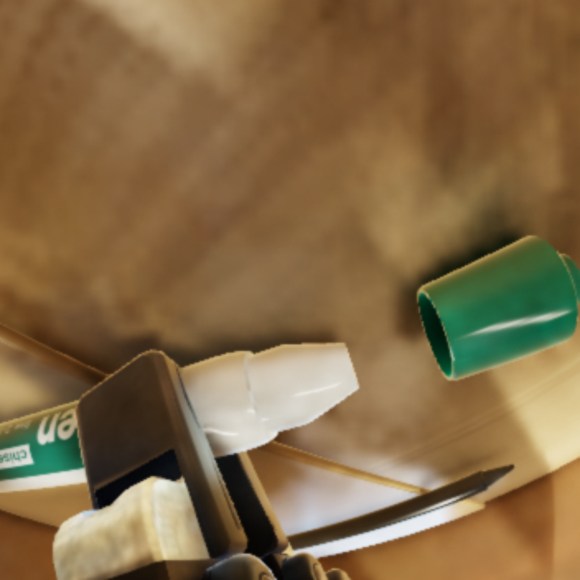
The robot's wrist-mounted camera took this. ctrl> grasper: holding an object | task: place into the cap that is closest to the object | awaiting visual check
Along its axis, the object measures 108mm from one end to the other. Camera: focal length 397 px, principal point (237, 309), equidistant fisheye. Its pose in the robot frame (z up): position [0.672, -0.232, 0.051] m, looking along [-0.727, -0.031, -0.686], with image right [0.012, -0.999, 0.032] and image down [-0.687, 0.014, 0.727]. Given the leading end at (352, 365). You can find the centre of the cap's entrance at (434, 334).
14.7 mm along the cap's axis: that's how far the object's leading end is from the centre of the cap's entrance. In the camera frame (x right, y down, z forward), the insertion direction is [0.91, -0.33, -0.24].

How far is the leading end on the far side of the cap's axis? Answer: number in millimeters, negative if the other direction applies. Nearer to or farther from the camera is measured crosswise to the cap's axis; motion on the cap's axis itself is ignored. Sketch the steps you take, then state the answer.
Leading end at (352, 365), cap at (434, 334)
Gap along the axis ≈ 14.7 mm
Pushed straight in, it lands at (431, 336)
Its miss has a component of 3.6 px away from the camera
Scale that way ≈ 1.19 px/mm
Offset = 3.6 / 1.19 = 3.0 mm
Answer: 3.0

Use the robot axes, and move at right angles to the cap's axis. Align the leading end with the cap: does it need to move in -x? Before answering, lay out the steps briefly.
Move down in the image ≈ -0.2 mm, along [-0.48, -0.26, 0.84]
Move away from the camera ≈ -3.0 mm, along [-0.78, -0.32, -0.54]
x: -0.2 × -0.48 + -3.0 × -0.78 = 2.4 mm
Answer: no

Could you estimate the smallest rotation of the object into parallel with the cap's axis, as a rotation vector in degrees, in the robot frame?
[0, 0, 0]

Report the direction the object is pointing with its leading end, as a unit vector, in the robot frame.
[0.41, -0.91, -0.05]

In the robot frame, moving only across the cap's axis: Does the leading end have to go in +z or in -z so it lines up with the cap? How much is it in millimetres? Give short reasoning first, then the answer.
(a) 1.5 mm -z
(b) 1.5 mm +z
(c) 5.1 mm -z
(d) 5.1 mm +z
Move down in the image ≈ -0.2 mm, along [-0.48, -0.26, 0.84]
Move away from the camera ≈ -3.0 mm, along [-0.78, -0.32, -0.54]
z: -0.2 × 0.84 + -3.0 × -0.54 = 1.5 mm
Answer: b

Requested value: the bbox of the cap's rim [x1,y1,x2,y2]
[418, 292, 452, 376]

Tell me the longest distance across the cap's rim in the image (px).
90 px

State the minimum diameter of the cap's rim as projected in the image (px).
18 px

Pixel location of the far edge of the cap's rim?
(427, 337)

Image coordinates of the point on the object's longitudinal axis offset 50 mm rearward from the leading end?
(111, 435)

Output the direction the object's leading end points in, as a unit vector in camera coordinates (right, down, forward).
[0.91, -0.33, -0.24]

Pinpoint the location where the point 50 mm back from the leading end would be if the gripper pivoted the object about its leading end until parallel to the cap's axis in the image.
(111, 435)

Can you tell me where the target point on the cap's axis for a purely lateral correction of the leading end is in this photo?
(351, 364)
